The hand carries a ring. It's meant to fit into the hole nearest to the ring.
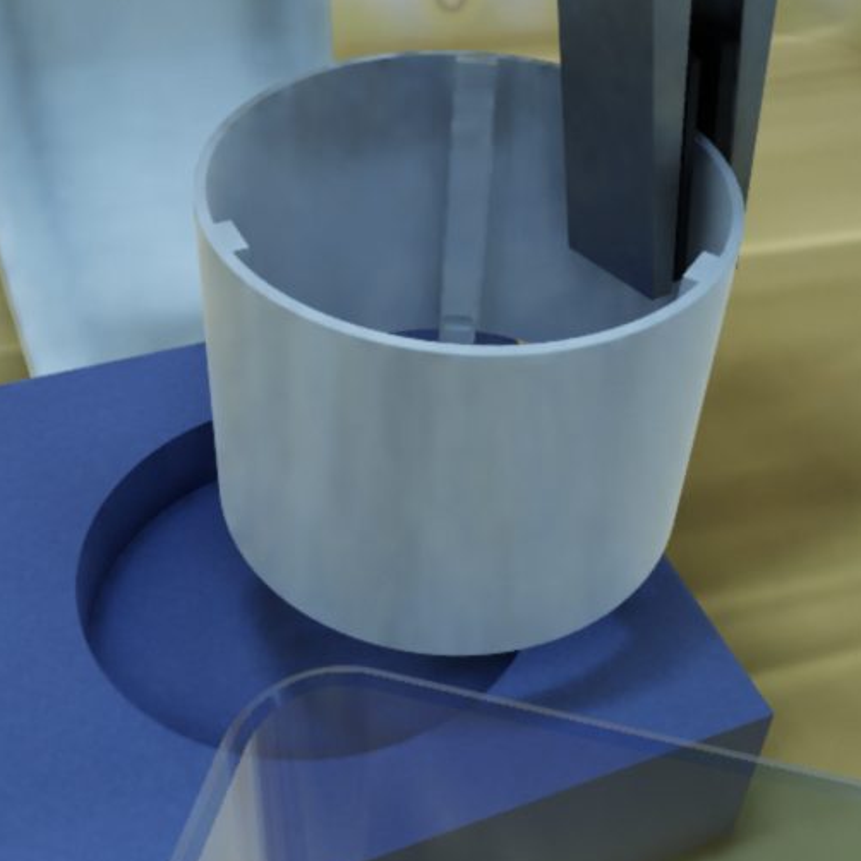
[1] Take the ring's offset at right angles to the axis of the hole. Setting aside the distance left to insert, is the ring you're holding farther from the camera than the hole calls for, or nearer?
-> Farther
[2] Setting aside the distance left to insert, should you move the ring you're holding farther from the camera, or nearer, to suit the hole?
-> Nearer
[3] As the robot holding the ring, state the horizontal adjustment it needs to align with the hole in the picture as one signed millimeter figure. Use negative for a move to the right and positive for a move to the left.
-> +24.5 mm
